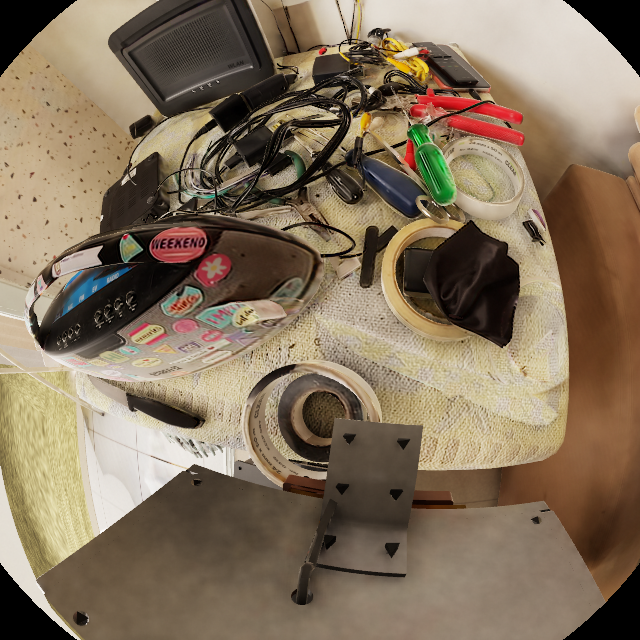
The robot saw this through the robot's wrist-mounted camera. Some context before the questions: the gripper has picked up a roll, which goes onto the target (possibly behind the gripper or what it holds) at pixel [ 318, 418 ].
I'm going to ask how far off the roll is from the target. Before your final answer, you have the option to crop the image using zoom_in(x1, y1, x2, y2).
zoom_in(210, 330, 420, 540)
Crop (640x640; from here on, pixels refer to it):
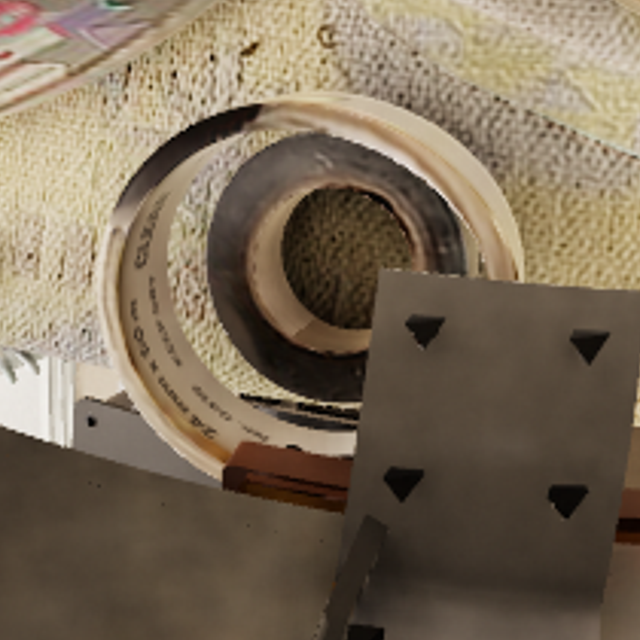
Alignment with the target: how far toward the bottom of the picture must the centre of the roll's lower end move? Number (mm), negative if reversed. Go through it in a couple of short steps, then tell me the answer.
Leading end at (326, 278), target at (332, 270)
Gap along the axis ≈ 8.2 mm
Pushed straight on, it lands at (334, 273)
Its miss has a component of 3.2 px toward the bottom of the picture
Scale that way ≈ 3.89 px/mm
Offset = 3.2 / 3.89 = 0.8 mm
Answer: -0.8
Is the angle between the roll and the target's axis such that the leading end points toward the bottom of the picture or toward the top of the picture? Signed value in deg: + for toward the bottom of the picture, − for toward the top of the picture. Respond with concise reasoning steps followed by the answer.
Leading end at (326, 278)
20 mm back along its center line: (305, 302)
If it were straight, that would be at (304, 293)
The difference has a component of 9.1 px toward the bottom of the picture
At about 4.41 px/mm, that's 9.1 / 4.41 = 2.1 mm
Its back end leans asin(2.1 / 20) = 6° that way, so its leading end points toward the top of the picture
Answer: -6
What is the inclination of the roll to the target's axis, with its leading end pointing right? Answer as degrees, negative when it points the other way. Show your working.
Leading end at (326, 278)
20 mm back along its center line: (305, 302)
If it were straight, that would be at (304, 293)
The difference has a component of 0.2 px right
At about 4.47 px/mm, that's 0.2 / 4.47 = 0.0 mm
Its back end leans asin(0.0 / 20) = 0° that way
Answer: 0
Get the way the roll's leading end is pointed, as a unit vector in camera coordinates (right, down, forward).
[0.22, 0.09, 0.97]
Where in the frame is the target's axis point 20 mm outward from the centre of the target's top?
(311, 283)
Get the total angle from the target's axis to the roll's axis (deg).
6
